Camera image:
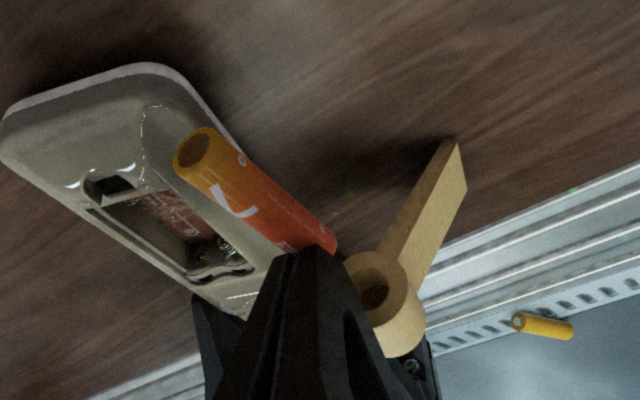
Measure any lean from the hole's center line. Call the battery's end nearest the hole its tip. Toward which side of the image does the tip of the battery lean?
Right

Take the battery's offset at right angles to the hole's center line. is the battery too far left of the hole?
yes

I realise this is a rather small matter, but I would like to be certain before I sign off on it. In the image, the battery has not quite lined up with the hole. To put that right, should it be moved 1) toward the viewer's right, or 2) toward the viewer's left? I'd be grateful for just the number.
1

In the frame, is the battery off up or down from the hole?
down

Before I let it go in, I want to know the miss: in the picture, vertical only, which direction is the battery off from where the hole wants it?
Down
